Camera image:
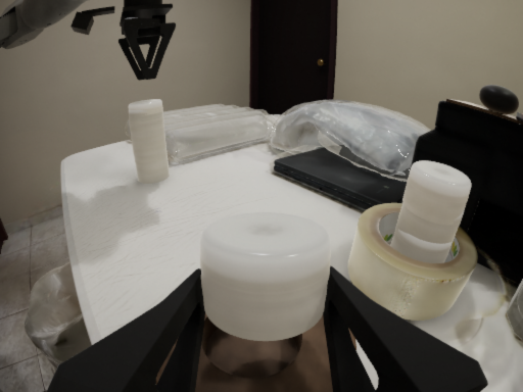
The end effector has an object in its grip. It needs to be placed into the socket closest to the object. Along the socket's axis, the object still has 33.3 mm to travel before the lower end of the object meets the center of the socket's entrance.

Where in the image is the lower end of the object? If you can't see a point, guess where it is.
x=264, y=300

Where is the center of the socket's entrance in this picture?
x=251, y=333

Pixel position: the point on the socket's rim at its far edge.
x=252, y=296

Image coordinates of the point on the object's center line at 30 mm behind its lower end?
x=265, y=239

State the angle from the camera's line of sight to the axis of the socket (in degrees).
33 degrees

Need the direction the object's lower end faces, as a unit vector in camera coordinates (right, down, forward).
[-0.01, 0.98, 0.22]

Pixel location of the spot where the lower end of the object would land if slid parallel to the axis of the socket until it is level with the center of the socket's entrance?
x=262, y=339

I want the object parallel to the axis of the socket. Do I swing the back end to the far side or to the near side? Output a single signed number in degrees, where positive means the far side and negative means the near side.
-14

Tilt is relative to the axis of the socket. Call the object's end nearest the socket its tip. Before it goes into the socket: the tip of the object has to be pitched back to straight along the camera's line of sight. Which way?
Away from the lens

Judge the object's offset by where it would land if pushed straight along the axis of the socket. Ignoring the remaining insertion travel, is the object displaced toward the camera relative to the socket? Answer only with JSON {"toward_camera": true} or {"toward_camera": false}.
{"toward_camera": true}

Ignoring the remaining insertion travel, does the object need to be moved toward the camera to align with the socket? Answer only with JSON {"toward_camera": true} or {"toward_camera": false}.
{"toward_camera": false}
